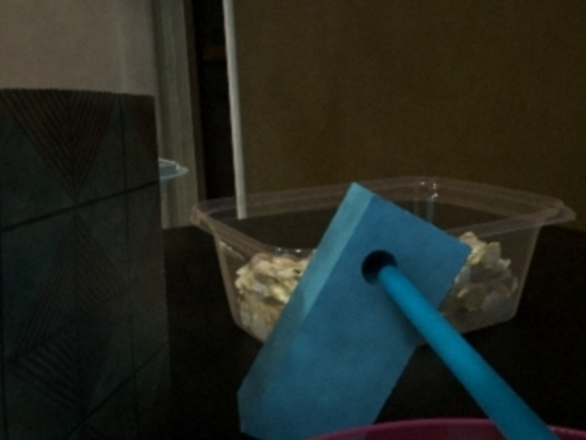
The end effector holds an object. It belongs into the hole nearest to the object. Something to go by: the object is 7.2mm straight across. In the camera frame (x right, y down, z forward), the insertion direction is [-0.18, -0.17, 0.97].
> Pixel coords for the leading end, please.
(387, 275)

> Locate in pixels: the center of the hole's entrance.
(379, 268)

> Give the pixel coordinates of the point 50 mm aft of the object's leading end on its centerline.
(443, 338)

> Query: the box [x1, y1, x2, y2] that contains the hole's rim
[361, 250, 397, 286]

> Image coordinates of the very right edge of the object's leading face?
(398, 274)

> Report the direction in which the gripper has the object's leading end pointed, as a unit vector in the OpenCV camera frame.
[-0.18, -0.22, 0.96]

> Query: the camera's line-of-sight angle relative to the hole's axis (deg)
21.6°

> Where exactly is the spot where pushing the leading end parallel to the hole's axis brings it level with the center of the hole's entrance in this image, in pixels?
(386, 273)

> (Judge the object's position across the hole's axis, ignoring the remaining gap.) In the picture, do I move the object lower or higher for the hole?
Move it higher in the picture.

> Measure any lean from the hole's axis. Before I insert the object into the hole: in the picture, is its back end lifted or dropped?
Dropped

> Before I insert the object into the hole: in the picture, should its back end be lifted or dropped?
Lifted

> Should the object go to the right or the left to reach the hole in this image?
The left
